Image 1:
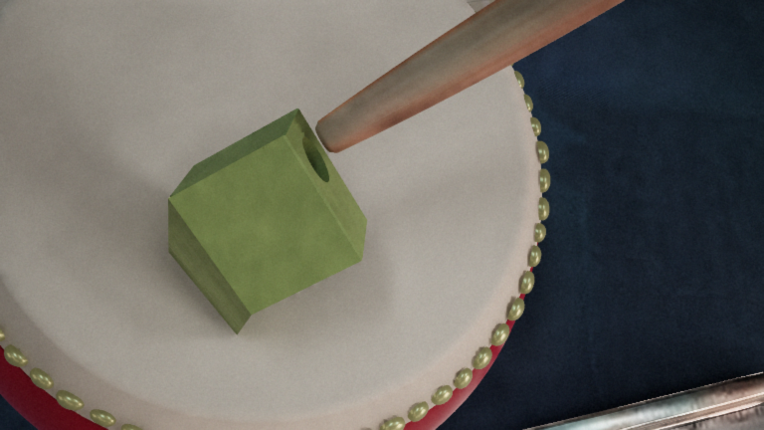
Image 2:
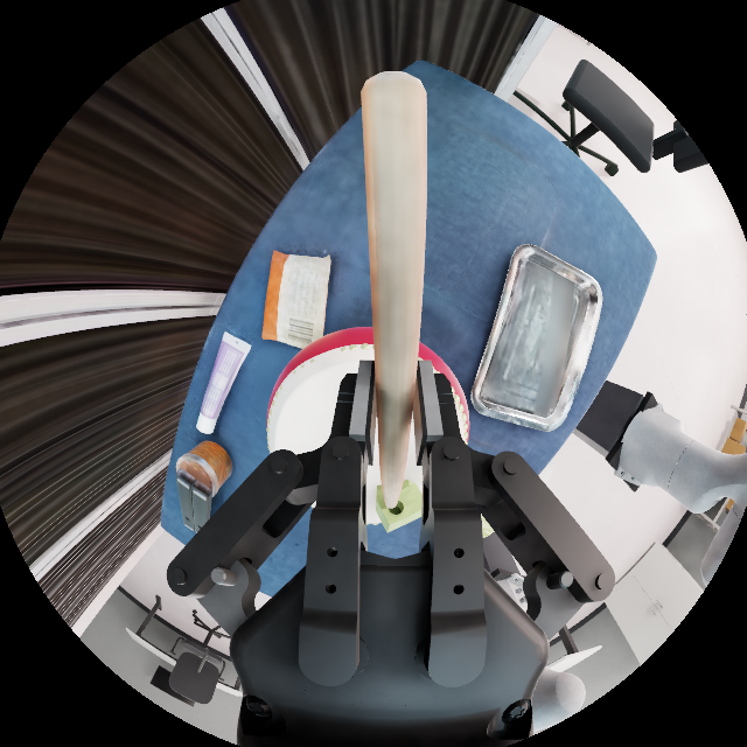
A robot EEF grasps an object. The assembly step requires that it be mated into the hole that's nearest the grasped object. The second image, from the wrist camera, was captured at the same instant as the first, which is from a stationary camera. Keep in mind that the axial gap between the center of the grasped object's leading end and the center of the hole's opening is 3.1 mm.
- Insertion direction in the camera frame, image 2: [-0.01, 0.70, 0.72]
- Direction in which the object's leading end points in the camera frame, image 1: [-0.86, 0.49, 0.16]
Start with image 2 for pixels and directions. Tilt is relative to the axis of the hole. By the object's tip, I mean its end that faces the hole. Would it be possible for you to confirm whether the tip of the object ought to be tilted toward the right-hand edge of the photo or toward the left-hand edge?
It ought to be tilted toward the left-hand edge.
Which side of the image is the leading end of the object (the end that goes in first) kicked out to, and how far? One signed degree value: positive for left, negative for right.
-4°
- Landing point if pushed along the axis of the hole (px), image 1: [312, 145]
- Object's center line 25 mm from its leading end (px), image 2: [391, 491]
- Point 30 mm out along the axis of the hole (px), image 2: [399, 495]
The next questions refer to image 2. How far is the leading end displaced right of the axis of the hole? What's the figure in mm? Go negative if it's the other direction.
-5
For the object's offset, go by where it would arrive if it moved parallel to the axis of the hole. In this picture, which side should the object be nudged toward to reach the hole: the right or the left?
It should be nudged toward the right.
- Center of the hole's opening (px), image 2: [395, 507]
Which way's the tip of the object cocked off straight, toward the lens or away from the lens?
Toward
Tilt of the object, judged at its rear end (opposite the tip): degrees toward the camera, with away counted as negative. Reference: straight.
-2°
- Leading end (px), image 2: [391, 503]
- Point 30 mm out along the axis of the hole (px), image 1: [424, 102]
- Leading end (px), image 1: [322, 139]
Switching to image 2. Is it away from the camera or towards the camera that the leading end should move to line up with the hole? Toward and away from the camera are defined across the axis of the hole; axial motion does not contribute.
Towards
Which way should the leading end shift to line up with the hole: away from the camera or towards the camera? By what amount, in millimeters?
1 mm towards
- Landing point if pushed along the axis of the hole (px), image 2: [390, 504]
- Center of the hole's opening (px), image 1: [316, 159]
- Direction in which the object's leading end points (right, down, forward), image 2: [0.04, 0.73, 0.68]
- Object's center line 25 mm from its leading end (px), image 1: [409, 88]
